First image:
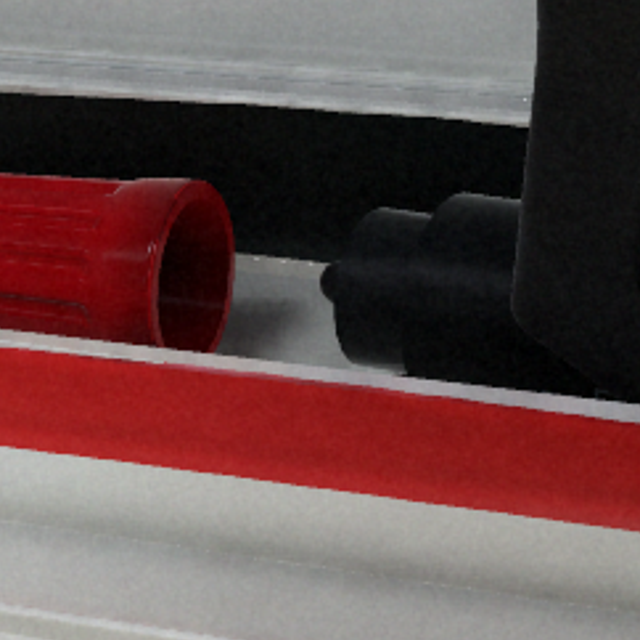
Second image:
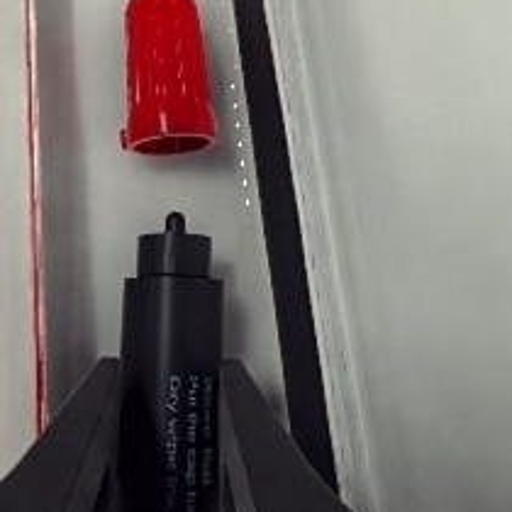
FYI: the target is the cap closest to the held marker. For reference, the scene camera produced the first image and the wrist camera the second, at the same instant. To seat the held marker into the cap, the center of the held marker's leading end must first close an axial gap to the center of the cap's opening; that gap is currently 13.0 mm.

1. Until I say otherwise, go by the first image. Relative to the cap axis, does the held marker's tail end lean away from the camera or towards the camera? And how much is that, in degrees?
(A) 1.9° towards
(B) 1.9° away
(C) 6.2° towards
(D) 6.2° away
C

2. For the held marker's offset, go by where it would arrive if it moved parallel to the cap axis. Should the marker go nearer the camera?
No

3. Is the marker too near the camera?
Yes
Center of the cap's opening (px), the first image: [194, 282]
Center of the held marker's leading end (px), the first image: [322, 279]
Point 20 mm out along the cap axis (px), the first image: [403, 304]
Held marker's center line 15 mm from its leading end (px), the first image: [477, 304]
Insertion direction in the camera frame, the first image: [-0.90, -0.12, 0.41]
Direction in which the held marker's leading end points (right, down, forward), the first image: [-0.85, -0.16, 0.50]
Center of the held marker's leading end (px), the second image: [175, 210]
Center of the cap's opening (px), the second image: [172, 145]
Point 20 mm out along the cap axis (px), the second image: [181, 249]
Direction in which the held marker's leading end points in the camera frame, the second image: [0.02, -0.94, 0.34]
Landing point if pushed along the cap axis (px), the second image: [170, 143]
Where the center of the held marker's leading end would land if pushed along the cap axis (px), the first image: [187, 265]

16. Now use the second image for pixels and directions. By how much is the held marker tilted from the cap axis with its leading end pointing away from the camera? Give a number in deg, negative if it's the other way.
2.2
